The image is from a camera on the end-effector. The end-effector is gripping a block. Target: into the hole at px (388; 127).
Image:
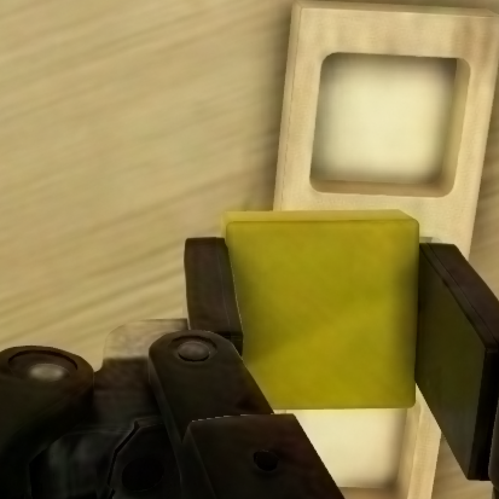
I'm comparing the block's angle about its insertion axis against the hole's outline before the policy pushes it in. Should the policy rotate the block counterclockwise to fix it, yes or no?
No.

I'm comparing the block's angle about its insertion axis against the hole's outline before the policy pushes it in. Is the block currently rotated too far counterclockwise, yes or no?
Yes.

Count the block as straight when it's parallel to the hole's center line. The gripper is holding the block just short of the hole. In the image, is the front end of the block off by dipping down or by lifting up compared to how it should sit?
down

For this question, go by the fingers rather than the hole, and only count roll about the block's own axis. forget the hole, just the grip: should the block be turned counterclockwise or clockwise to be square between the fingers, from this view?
clockwise

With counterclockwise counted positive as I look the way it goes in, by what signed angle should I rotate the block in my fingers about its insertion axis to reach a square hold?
-1.6°

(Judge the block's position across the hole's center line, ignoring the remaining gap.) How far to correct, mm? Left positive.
-38.2 mm

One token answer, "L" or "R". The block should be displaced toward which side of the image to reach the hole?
R

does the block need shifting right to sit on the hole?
yes

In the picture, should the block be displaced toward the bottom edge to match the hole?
No

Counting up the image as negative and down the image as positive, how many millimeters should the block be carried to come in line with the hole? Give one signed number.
-3.3 mm
